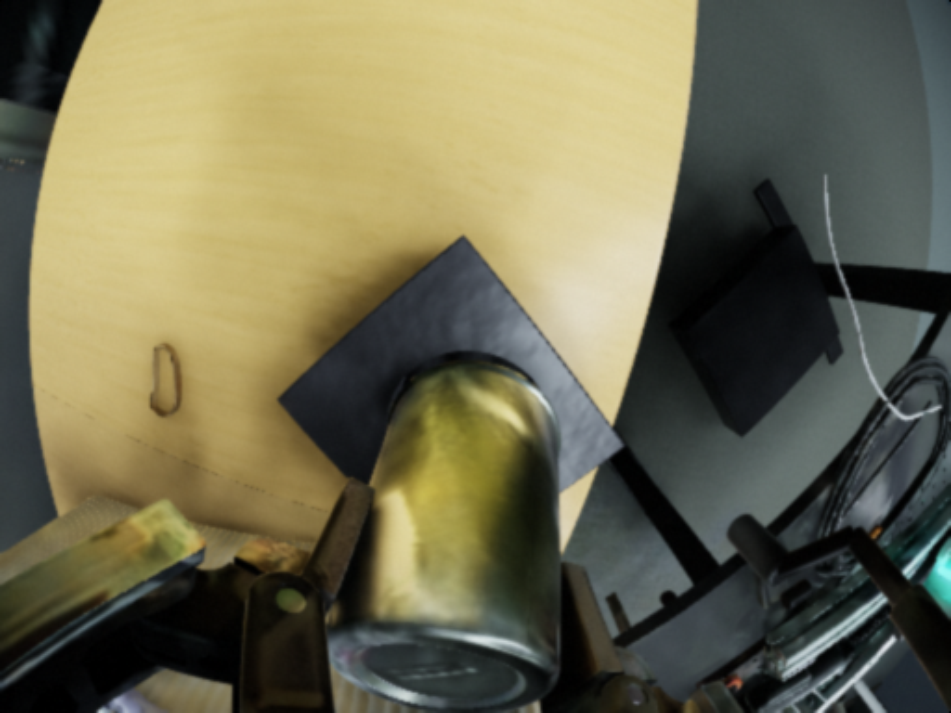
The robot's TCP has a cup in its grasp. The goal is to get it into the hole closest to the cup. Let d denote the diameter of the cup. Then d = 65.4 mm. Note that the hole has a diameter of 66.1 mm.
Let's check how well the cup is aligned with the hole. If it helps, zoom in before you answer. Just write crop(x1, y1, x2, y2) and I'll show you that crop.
crop(250, 183, 780, 713)
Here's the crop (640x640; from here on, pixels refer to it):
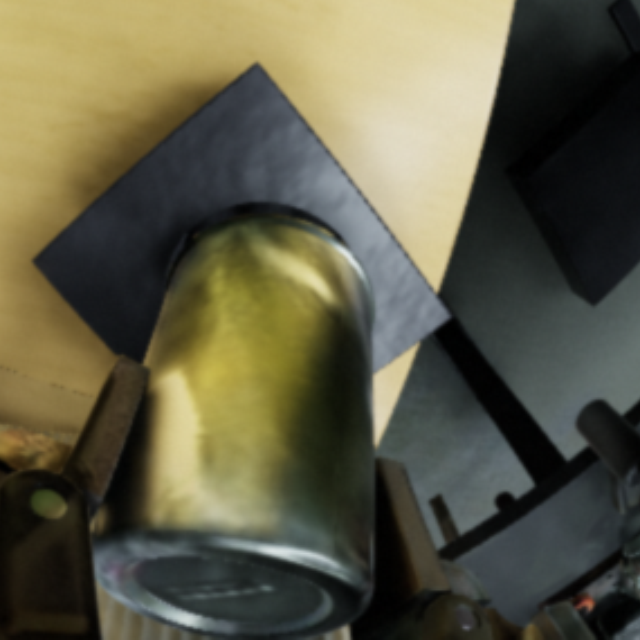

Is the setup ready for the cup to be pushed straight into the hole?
Not yet. Tilt the cup's back end 4.5° right and 10.2° to the near side, pivoting on its leading end. Shift the cup 1.5 mm left. Then push it straight in.
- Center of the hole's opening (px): (264, 301)
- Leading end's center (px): (269, 311)
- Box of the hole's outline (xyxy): [164, 202, 364, 387]
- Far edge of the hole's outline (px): (264, 388)
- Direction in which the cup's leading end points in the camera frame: [0.07, -0.38, 0.92]
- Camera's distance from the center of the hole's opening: 15.9 cm
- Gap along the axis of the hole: 8.0 mm
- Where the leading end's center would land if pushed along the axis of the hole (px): (269, 301)
